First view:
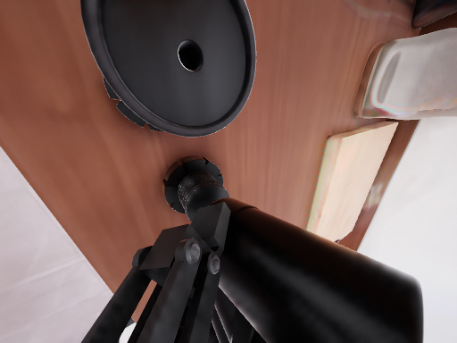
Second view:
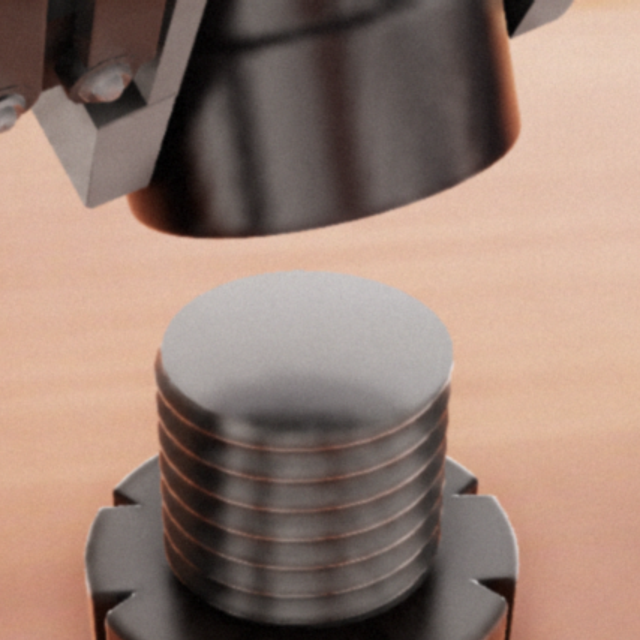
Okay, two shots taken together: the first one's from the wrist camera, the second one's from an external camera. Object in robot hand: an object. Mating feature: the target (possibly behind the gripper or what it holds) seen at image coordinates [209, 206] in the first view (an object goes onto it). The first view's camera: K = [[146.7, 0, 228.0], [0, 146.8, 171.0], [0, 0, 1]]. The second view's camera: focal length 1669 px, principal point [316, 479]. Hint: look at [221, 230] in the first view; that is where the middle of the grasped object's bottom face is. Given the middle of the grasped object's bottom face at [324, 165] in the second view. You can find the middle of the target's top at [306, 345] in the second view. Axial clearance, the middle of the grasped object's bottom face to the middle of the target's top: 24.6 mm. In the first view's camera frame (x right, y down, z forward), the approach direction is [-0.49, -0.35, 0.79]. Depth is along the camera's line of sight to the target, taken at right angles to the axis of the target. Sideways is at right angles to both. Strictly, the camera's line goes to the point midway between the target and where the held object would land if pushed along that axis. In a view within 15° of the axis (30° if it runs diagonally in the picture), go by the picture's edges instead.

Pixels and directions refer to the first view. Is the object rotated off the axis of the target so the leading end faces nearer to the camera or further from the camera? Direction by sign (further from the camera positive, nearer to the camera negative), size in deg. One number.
6
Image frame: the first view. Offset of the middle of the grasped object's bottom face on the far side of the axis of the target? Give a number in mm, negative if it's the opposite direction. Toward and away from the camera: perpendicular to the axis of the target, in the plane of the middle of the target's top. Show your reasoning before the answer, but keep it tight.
The first view: leading end at [221, 230], target at [209, 206]
The second view: leading end at [324, 165], target at [306, 345]
Let g be the gap along the axis, d the offset away from the first view's camera, and s the offset to the right in the first view
s ≈ -2.9 mm
In the first view it looks 16.6 mm out along the axis: 0.67 g + 0.75 d + 0.01 s = 16.6
In the second view it looks 1.8 mm across the axis (right is positive): 0.87 d - 0.5 s = 1.8
Solving: g = 24.4 mm, d = 0.4 mm
So: 0.4
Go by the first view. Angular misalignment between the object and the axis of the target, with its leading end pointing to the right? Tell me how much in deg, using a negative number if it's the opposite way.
-15
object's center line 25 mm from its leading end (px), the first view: [251, 252]
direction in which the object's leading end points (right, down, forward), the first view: [-0.64, -0.12, 0.76]
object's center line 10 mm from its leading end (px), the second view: [305, 75]
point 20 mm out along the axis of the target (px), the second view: [307, 193]
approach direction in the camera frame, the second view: [-0.01, 0.80, 0.61]
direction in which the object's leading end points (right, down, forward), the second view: [0.20, 0.87, 0.45]
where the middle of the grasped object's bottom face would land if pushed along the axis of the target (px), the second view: [321, 356]
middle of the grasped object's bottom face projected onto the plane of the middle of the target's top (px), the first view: [206, 209]
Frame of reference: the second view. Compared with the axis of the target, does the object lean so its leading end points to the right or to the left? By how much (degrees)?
right, 12°
